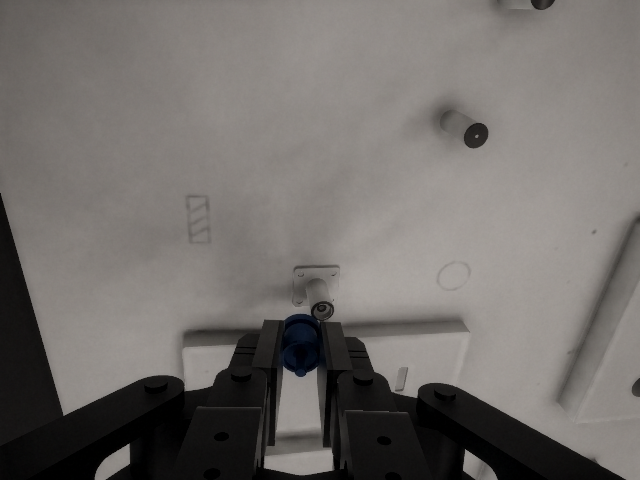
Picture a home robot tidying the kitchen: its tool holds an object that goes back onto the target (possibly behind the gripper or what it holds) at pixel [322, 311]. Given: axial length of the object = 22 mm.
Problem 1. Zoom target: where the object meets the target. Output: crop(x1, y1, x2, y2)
crop(250, 280, 390, 420)
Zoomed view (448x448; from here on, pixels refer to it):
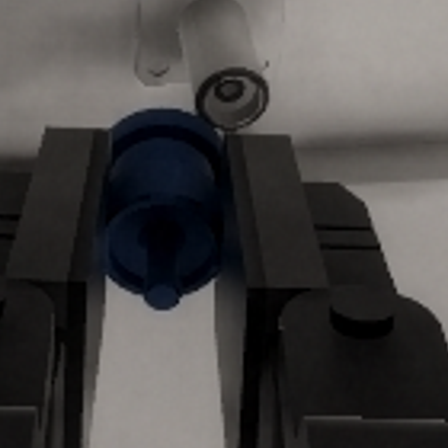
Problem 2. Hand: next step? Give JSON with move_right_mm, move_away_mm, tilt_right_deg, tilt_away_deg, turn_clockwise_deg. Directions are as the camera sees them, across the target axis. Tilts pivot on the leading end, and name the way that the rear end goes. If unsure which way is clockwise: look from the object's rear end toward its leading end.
{"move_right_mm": 9.0, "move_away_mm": -4.2, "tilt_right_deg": 7, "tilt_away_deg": 5, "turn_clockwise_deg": 0}
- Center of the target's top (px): [233, 101]
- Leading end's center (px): [162, 160]
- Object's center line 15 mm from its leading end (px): [160, 248]
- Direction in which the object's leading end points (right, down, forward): [-0.02, -0.41, 0.91]
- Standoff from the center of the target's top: 2 mm
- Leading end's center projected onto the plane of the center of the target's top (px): [160, 149]
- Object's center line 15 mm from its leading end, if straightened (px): [180, 255]
